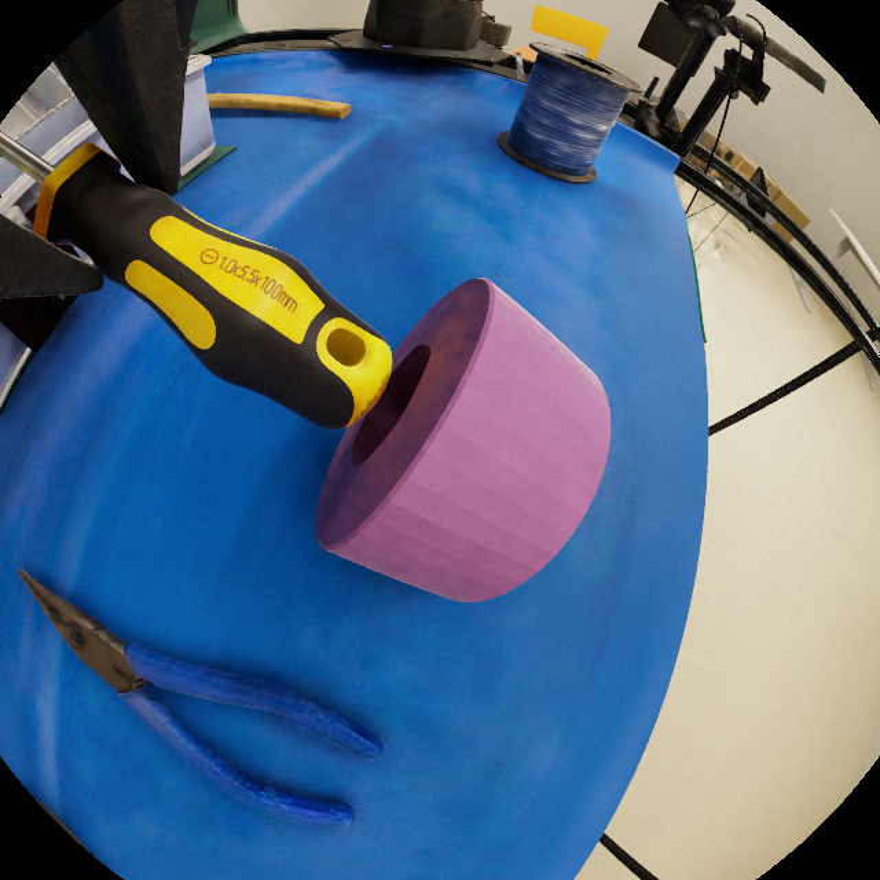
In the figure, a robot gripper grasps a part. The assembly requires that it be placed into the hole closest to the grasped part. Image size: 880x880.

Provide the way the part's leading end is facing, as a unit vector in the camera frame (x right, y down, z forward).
[0.70, 0.48, 0.53]
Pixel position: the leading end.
(373, 396)
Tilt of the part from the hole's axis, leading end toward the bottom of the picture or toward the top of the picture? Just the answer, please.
Down
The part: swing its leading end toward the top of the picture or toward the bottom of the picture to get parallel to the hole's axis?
Up
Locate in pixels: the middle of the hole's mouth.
(387, 402)
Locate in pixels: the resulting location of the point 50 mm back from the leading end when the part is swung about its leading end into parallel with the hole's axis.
(187, 283)
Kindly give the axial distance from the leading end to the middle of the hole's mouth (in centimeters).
0.3 cm
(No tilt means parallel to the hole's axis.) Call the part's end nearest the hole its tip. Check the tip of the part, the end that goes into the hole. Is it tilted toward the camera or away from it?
Away from it
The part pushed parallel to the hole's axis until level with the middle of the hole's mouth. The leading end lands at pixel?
(383, 402)
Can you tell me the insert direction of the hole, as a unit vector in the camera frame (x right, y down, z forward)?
[0.79, 0.48, 0.38]
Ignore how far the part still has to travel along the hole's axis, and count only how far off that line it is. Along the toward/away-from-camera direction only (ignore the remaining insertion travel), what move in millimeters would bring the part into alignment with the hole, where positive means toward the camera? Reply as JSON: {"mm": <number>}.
{"mm": 4}
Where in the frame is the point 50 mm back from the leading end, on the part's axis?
(183, 266)
